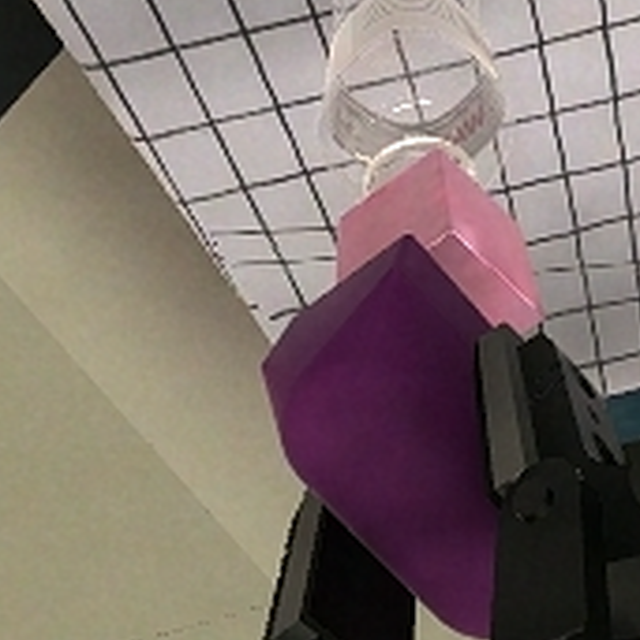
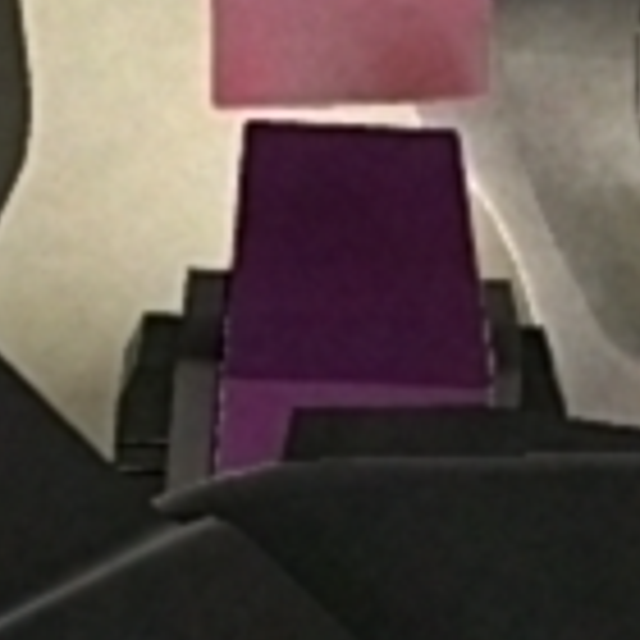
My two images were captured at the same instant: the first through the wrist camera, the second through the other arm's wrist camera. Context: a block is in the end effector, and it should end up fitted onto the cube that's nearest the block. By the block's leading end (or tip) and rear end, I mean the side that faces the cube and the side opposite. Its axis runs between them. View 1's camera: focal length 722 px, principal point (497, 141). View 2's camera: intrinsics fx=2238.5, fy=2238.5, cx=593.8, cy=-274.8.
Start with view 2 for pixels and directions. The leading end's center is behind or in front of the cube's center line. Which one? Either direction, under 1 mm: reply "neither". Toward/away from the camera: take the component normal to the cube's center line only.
neither
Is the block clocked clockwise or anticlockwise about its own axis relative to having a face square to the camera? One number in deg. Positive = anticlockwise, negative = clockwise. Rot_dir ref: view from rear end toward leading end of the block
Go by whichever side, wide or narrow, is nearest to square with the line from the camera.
-4
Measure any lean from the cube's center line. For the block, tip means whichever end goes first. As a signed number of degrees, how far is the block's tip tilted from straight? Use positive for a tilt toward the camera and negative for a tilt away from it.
+18°
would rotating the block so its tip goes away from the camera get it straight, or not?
yes
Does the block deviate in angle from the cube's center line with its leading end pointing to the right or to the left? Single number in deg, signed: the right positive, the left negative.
6
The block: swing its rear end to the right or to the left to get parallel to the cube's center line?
Right
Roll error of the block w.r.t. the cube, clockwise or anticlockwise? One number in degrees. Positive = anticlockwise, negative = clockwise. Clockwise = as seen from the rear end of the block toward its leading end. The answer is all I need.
-1
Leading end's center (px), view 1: (449, 389)
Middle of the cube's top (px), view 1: (443, 317)
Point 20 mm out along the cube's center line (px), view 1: (450, 391)
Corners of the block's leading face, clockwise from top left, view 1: (285, 320), (411, 228), (603, 453), (483, 532)
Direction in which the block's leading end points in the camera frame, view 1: [-0.02, -0.24, 0.97]
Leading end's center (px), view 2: (355, 237)
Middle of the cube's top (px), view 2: (349, 86)
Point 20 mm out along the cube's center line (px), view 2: (353, 244)
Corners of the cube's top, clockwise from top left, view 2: (221, 71), (474, 61), (493, 103), (207, 115)
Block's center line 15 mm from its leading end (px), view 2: (345, 340)
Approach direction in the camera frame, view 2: [-0.02, -1.00, 0.01]
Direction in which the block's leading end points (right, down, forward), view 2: [0.11, -0.95, -0.30]
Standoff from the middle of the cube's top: 19 mm
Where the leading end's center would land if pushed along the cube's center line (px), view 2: (352, 86)
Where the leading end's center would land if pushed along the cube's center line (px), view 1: (442, 318)
